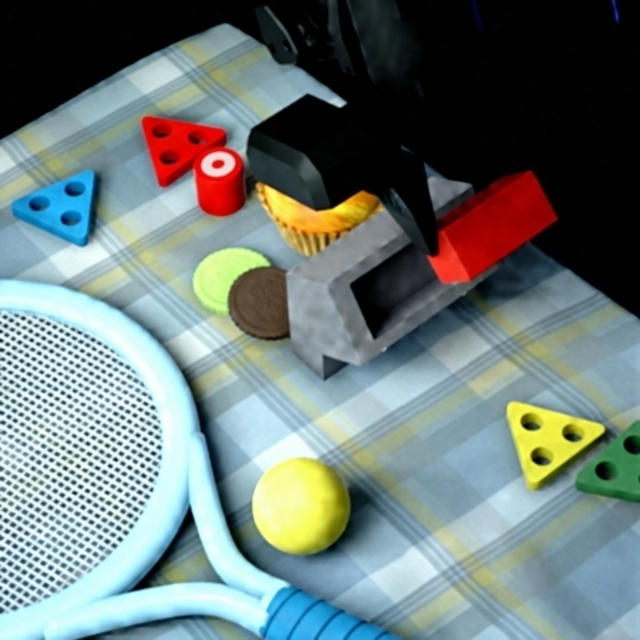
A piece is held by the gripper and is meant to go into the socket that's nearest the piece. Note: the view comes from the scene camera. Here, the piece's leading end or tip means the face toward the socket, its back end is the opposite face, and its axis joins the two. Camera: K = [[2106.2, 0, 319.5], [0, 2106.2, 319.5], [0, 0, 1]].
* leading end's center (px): (473, 229)
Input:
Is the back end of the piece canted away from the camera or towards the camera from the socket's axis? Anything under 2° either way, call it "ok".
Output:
towards
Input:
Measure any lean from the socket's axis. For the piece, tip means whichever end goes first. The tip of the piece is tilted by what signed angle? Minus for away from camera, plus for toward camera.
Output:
-10.2°
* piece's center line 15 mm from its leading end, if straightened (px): (491, 233)
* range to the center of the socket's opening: 106.4 cm
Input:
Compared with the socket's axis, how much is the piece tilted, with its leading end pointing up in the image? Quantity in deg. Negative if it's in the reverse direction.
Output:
-9.0
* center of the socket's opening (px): (409, 279)
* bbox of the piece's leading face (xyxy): [414, 175, 530, 284]
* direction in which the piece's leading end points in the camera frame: [-0.40, 0.03, 0.92]
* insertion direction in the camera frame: [-0.53, -0.15, 0.84]
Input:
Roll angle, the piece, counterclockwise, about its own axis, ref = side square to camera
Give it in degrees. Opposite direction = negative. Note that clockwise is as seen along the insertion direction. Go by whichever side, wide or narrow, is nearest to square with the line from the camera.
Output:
23.0
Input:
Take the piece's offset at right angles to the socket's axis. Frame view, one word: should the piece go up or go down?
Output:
down
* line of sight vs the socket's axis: 35.3°
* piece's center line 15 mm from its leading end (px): (487, 227)
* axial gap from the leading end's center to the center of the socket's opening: 23.8 mm
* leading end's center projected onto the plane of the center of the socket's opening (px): (445, 223)
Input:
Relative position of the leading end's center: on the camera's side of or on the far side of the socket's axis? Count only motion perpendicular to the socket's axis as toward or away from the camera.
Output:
far side
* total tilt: 13.6°
